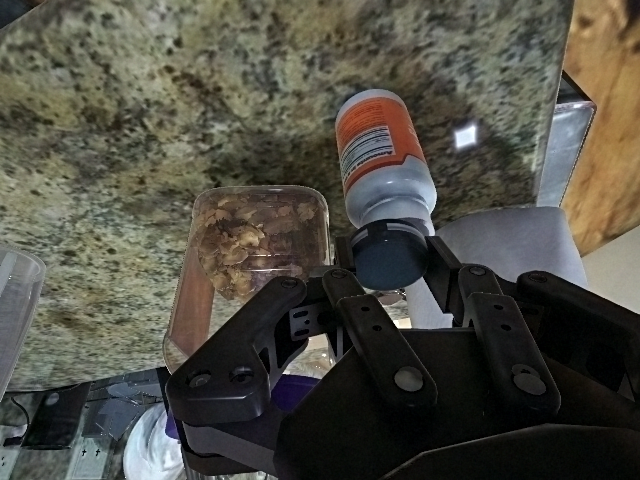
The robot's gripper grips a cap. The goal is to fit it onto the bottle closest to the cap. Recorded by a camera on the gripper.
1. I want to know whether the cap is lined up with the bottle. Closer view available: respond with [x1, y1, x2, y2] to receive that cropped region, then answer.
[310, 140, 480, 310]
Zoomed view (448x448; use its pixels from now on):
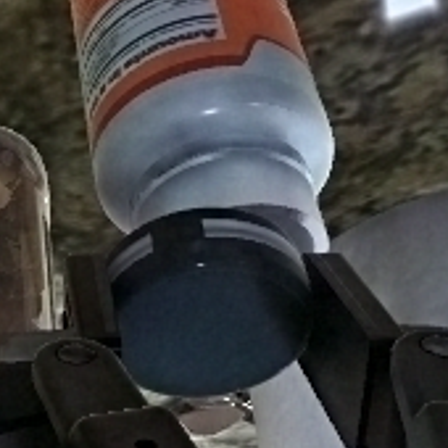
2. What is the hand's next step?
Tilt the cap's tail end 10° further from the camera, pivoting on its leading end. Shift the cap 0.8 cm to the right and 0.5 cm further from the camera. Then push it straight on.
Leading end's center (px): [197, 282]
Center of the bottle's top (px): [234, 263]
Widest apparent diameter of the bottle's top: 188 px
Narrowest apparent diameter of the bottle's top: 104 px
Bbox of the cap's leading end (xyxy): [96, 205, 300, 347]
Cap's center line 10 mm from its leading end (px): [205, 321]
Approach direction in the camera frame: [-0.05, -0.80, 0.59]
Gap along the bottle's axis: 0.6 cm
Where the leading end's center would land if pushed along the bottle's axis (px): [192, 257]
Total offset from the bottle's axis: 0.9 cm
